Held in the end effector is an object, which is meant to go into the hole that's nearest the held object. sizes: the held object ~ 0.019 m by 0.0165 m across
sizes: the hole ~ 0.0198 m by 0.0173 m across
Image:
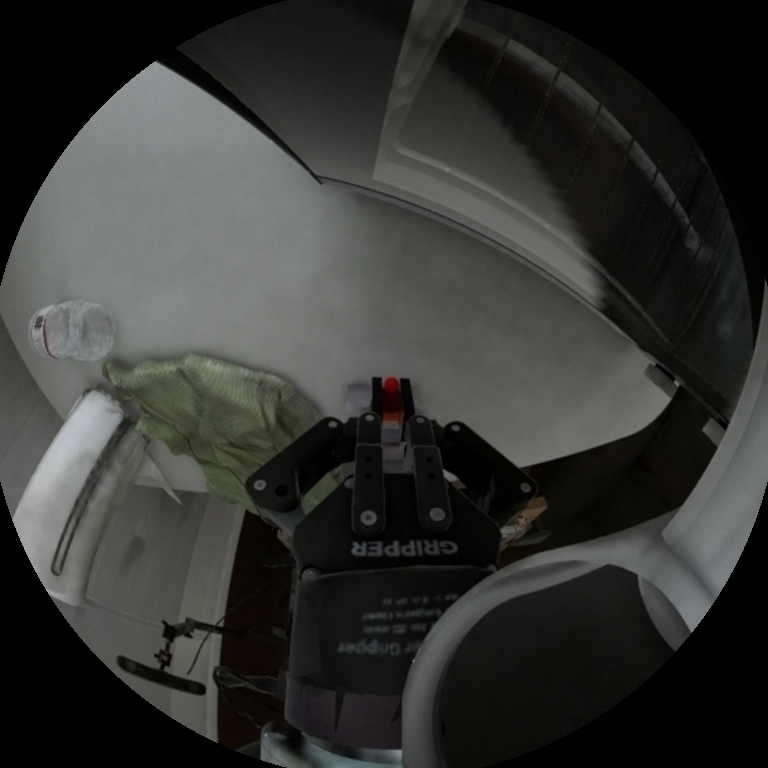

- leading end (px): (388, 415)
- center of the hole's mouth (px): (390, 437)
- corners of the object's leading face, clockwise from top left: (375, 407), (400, 408), (402, 423), (375, 422)
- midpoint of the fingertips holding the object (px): (389, 391)
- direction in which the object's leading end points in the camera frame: [-0.07, 0.82, 0.57]
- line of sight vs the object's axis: 48.5°
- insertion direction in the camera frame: [-0.06, 0.77, 0.64]
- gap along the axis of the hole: 23.7 mm
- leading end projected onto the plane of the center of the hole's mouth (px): (386, 436)
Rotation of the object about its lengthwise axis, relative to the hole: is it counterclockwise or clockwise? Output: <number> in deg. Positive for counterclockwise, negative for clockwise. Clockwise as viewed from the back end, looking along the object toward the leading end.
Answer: 0.4
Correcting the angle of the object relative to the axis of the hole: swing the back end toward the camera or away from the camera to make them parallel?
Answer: toward
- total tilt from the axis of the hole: 4.5°
